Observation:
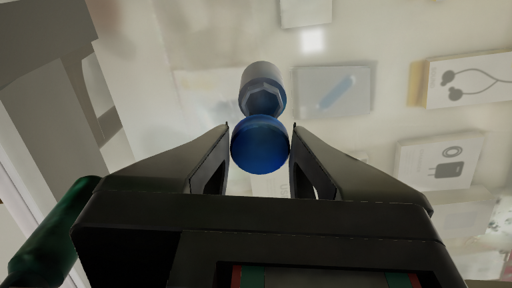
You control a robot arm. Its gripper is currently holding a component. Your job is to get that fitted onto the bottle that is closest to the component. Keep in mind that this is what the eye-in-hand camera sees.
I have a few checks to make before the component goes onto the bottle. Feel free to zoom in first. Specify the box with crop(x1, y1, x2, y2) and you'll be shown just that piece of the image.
crop(200, 40, 320, 160)
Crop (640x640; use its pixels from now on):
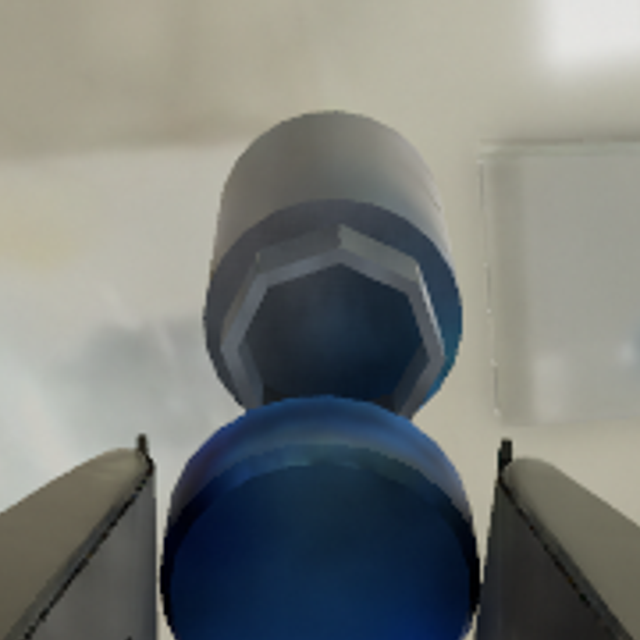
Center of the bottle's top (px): (333, 355)
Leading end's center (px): (319, 534)
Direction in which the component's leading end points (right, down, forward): [0.00, -0.51, 0.86]
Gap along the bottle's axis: 2.07 cm
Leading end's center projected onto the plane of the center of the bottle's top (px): (318, 430)
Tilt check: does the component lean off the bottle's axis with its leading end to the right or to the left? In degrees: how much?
0°
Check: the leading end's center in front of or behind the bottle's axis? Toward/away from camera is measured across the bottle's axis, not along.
Behind
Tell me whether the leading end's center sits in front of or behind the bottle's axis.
Behind
